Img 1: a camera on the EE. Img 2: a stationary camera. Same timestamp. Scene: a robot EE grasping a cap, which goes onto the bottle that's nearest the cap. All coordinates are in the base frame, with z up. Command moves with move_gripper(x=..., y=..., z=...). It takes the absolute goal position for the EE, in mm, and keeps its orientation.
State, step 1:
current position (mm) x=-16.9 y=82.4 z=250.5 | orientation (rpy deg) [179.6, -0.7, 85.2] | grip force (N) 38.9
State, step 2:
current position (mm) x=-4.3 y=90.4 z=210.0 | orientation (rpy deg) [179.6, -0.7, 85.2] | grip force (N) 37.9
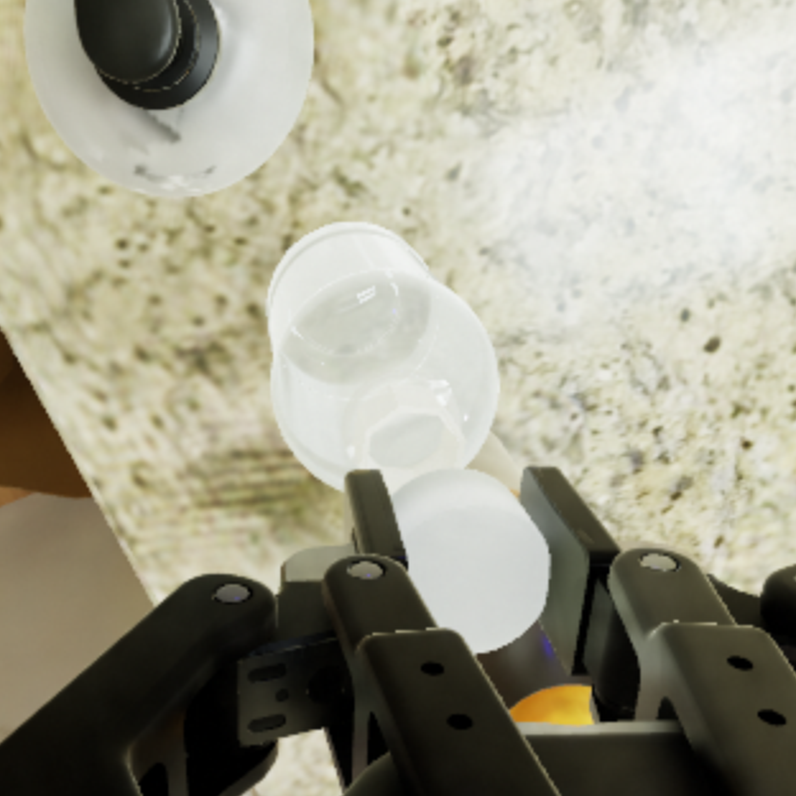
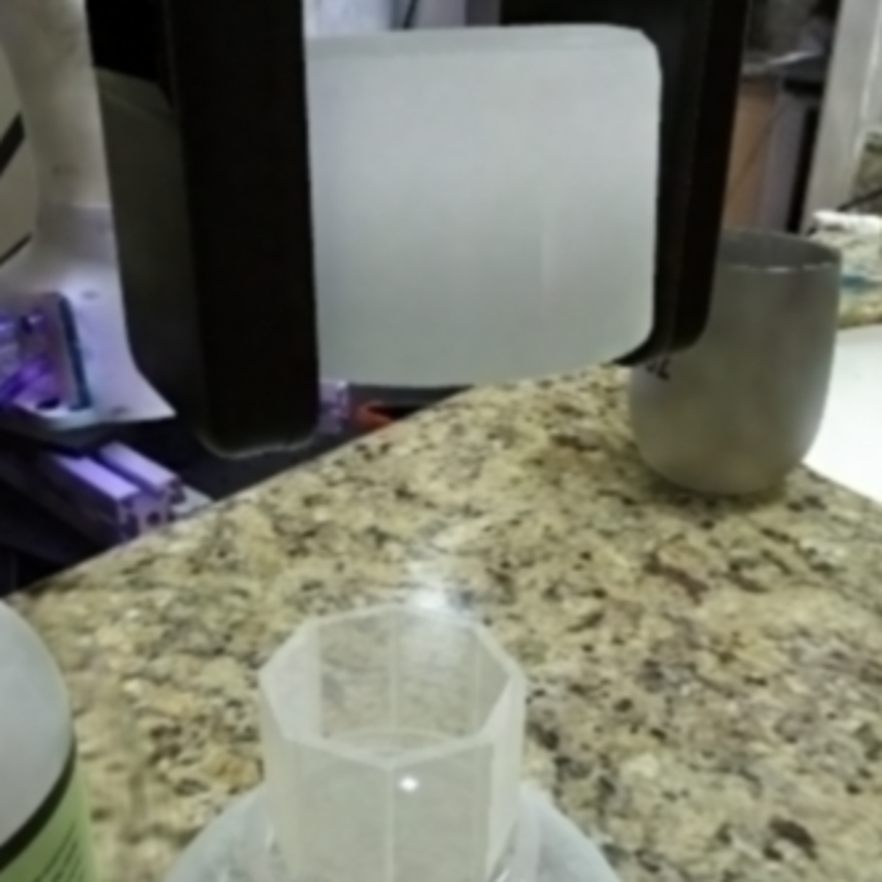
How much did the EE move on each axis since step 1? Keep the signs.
x=12.6 y=8.0 z=-40.5
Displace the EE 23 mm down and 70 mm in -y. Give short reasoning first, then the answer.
Now at x=-4.3 y=90.4 z=210.0
Move by x=0.0 y=-70.0 z=-23.0
x: -4.3 + 0.0 = -4.3
y: 90.4 - 70.0 = 20.4
z: 210.0 - 23.0 = 187.0
=> move_gripper(x=-4.3, y=20.4, z=187.0)
